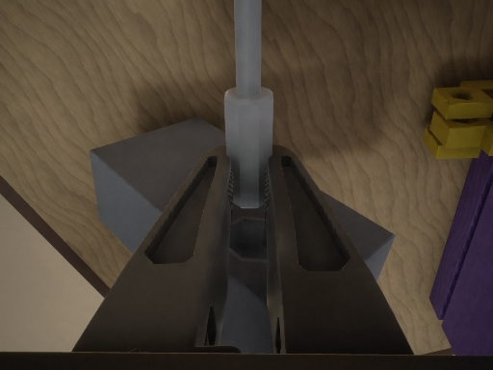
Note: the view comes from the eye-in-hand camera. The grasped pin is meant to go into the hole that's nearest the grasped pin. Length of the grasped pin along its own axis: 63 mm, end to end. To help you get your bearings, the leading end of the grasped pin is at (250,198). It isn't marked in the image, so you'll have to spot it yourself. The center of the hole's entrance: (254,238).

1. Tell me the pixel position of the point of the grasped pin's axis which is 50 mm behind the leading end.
(247,12)
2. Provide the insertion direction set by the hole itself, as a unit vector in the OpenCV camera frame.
[-0.09, 0.82, 0.57]
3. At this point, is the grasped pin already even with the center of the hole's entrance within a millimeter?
no
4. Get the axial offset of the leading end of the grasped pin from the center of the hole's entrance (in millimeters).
11 mm
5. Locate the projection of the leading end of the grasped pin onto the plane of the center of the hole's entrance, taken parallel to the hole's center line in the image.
(246,225)
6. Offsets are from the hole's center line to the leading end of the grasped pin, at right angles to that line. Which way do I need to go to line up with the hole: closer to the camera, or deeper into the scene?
Closer to the camera.
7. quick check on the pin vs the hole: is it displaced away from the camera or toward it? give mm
away from the camera, 5 mm
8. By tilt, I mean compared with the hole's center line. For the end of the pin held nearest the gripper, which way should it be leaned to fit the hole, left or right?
right
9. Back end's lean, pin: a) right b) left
b
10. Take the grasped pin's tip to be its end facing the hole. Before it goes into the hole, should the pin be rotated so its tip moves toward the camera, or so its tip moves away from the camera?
It should be rotated so its tip moves away from the camera.
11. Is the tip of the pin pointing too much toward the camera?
Yes
